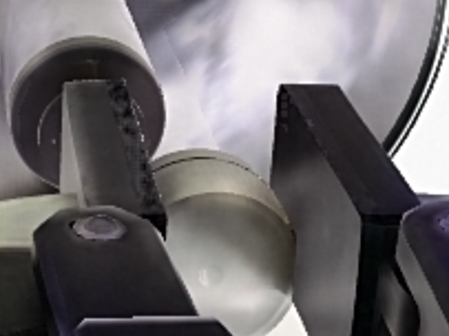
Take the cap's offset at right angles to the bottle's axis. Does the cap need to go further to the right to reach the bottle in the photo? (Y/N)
N
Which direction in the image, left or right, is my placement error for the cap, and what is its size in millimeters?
Right, 8.9 mm
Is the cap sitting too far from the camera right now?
No
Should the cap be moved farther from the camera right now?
Yes
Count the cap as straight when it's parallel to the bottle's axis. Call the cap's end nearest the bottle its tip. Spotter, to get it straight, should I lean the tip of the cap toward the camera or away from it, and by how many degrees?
Toward the camera, 4°
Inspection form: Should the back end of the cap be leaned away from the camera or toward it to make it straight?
The back end should be leaned 4° away from the camera.
